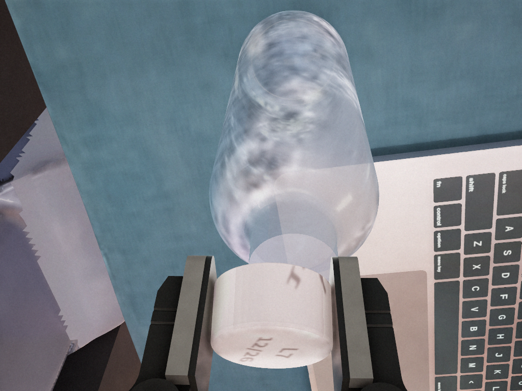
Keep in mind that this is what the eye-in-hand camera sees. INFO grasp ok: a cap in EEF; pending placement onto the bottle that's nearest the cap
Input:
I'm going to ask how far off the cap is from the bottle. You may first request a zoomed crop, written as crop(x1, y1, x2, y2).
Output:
crop(130, 141, 380, 391)
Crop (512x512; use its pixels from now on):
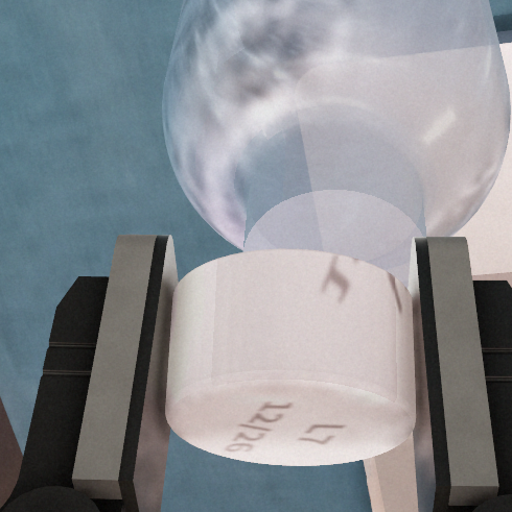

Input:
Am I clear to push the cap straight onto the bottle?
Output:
Not yet. Swing the cap's rear end 22 degrees closer to the camera, pivoting on its leading end. Move the cap 6 mm right. Then guide it straight on.

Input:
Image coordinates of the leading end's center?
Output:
[292, 303]

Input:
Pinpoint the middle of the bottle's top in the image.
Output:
[335, 262]

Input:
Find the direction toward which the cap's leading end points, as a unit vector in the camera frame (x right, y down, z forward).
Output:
[0.04, -0.82, 0.57]

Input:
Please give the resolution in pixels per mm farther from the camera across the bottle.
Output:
5.4

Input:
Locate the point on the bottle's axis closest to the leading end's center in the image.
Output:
[334, 303]

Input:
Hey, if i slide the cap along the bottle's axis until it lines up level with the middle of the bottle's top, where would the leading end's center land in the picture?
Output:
[294, 263]
